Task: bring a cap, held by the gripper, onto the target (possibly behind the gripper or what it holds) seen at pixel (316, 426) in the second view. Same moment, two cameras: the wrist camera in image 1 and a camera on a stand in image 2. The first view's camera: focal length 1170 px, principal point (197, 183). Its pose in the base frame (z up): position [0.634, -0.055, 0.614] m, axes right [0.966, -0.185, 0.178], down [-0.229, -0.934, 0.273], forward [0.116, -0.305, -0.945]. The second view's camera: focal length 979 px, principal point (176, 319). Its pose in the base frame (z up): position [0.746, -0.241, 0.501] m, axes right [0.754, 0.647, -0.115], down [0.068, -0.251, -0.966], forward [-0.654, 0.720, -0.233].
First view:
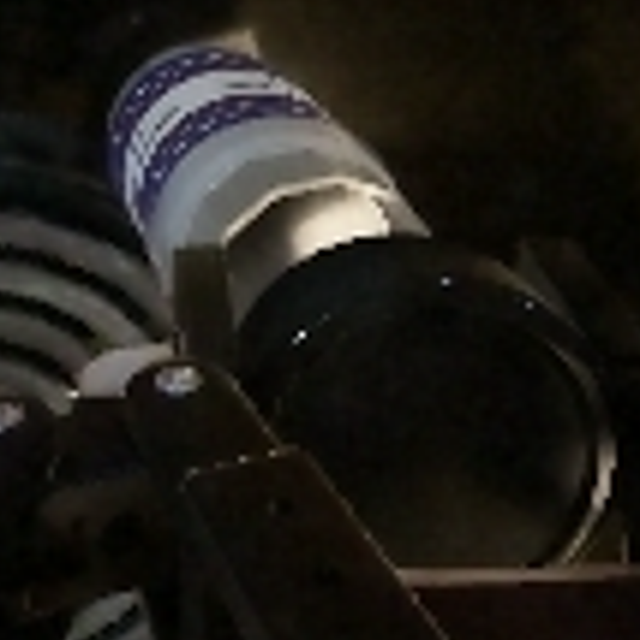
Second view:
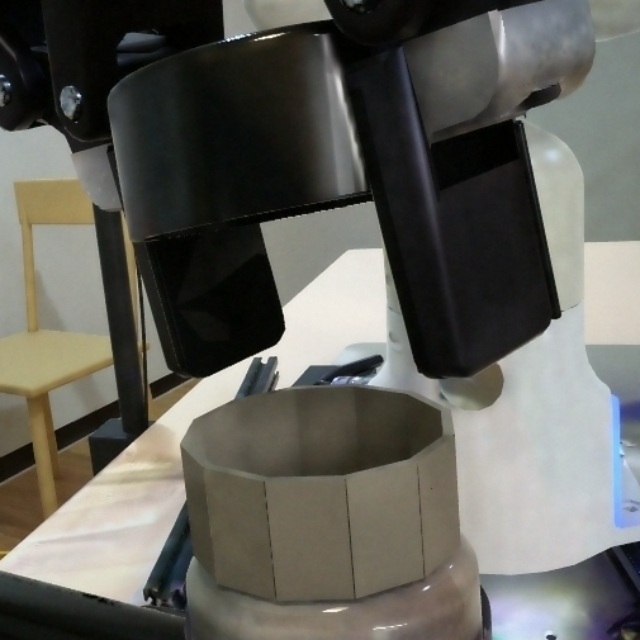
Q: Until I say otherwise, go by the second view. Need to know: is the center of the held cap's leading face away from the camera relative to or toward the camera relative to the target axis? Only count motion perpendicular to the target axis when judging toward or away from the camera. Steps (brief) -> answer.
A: The second view: leading end at (290, 220), target at (316, 426)
The first view: leading end at (391, 393), target at (323, 296)
Let g be the gap along the axis, d the offset away from the second view's camera, and s the offset to the right in the second view
s ≈ -1.0 mm
In the second view it looks 28.0 mm out along the axis: 0.94 g + 0.35 d = 28.0
In the first view it looks 15.4 mm out along the axis: 0.46 g - 0.88 d - 0.14 s = 15.4
Solving: g = 30.3 mm, d = -1.5 mm
Final answer: toward

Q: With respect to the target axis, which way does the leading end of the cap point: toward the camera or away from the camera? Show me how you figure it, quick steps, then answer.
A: If it were straight, the cap would be seen about 82° from end-on
It's seen about 90° from end-on
Its back end leans 90 - 82 = 8° away from the camera, so its leading end points toward the camera
Final answer: toward

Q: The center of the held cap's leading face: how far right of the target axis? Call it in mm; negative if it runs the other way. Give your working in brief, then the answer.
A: Leading end at (290, 220), target at (316, 426)
Gap along the axis ≈ 30.5 mm
Pushed straight on, it lands at (309, 431)
Its miss has a component of 7.2 px left
Scale that way ≈ 7.02 px/mm
Offset = 7.2 / 7.02 = 1.0 mm
Final answer: -1.0

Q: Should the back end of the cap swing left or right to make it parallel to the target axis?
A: right

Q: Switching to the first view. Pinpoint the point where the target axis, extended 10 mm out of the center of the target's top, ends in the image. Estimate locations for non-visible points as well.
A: (342, 320)

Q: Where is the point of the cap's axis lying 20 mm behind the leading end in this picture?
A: (426, 461)

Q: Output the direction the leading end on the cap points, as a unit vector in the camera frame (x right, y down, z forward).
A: [-0.04, -0.21, 0.98]

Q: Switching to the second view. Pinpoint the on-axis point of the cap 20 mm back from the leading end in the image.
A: (269, 71)

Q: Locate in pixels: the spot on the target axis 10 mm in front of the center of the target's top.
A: (310, 360)

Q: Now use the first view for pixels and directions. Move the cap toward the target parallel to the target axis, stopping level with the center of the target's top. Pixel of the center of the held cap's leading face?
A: (325, 307)
